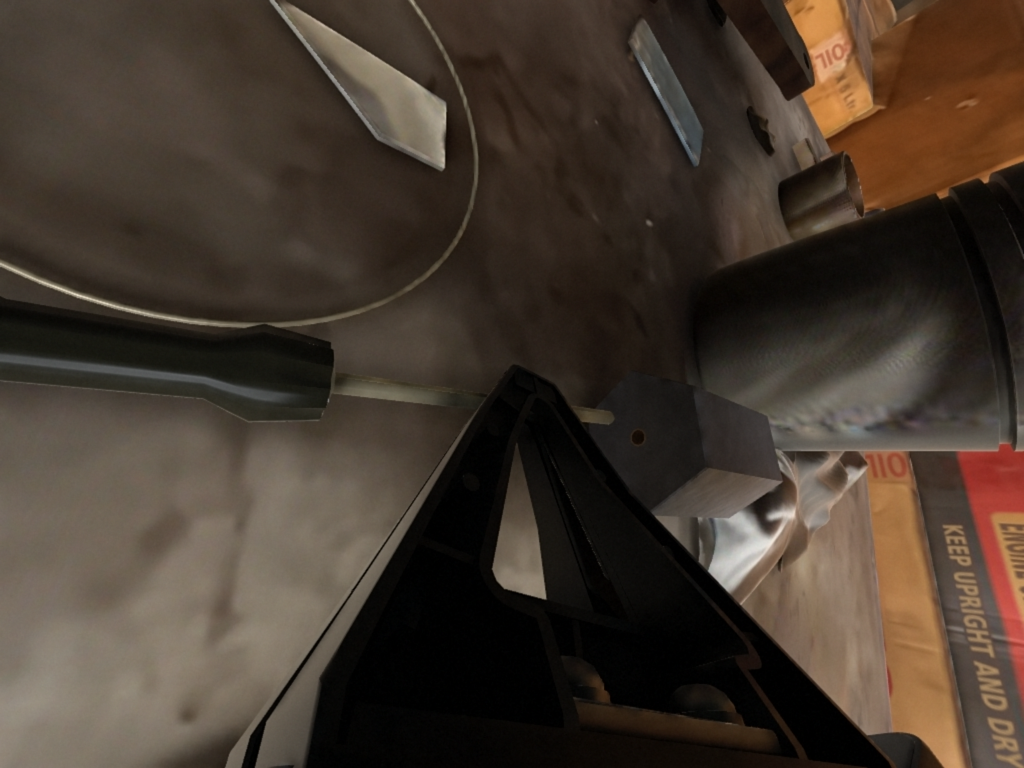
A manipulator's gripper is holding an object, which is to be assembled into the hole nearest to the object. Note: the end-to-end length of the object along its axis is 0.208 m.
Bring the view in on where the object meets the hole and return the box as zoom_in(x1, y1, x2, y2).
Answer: zoom_in(570, 380, 670, 480)
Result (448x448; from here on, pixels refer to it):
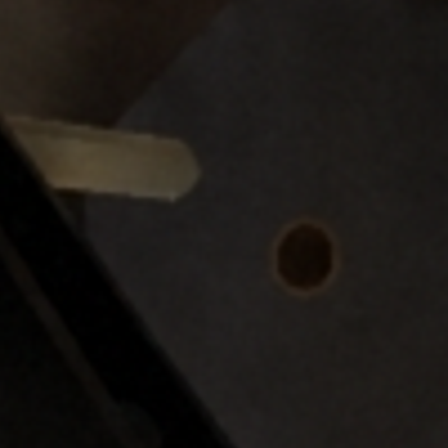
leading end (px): (200, 172)
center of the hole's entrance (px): (304, 257)
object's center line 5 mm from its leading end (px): (151, 166)
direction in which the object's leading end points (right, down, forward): [0.80, 0.14, 0.58]
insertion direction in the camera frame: [0.79, 0.22, 0.57]
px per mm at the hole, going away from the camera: 12.2
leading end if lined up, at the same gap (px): (190, 231)
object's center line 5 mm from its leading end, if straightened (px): (151, 160)
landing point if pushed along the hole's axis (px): (314, 202)
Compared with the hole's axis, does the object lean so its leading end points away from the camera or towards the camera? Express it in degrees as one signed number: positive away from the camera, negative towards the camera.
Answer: 1.0
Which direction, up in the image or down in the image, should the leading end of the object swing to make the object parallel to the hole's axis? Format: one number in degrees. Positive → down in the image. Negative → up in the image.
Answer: 4.7
